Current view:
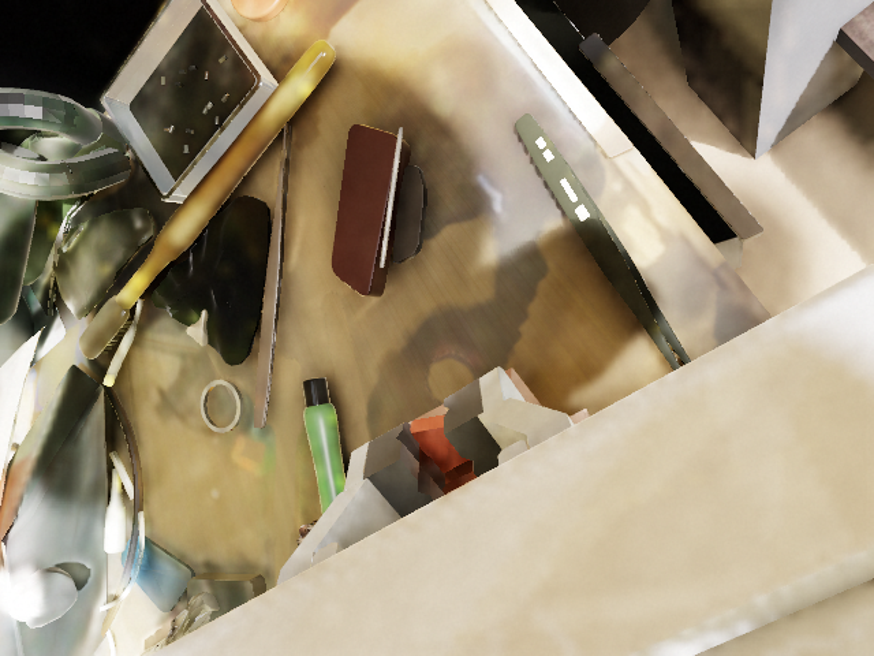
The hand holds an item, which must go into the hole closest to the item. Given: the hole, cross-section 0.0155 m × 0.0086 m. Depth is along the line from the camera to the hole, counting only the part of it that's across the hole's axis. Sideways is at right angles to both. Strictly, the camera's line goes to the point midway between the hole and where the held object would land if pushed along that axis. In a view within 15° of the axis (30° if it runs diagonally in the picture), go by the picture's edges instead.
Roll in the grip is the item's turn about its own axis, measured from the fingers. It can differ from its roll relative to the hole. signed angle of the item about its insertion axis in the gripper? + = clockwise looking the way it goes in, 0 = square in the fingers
+6°
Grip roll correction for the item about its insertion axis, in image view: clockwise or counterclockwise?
counterclockwise
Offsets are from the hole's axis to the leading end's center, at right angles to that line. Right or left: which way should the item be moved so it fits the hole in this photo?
left
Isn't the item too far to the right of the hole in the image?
Yes
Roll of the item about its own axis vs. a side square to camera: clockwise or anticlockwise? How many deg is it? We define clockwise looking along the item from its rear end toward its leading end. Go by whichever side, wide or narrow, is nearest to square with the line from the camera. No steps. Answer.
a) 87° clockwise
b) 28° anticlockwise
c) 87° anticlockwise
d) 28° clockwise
d
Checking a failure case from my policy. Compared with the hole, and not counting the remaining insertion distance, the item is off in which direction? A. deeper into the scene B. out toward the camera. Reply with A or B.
B
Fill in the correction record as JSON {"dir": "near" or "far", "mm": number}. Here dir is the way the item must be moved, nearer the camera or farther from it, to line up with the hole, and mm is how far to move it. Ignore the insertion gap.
{"dir": "far", "mm": 3.3}
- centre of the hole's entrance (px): (464,463)
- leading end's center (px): (463,457)
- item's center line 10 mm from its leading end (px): (438,429)
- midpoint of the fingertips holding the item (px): (443,427)
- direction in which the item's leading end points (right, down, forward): [0.60, 0.72, 0.35]
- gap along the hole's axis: 3.2 mm
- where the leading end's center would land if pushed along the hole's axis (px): (471,466)
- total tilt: 2°
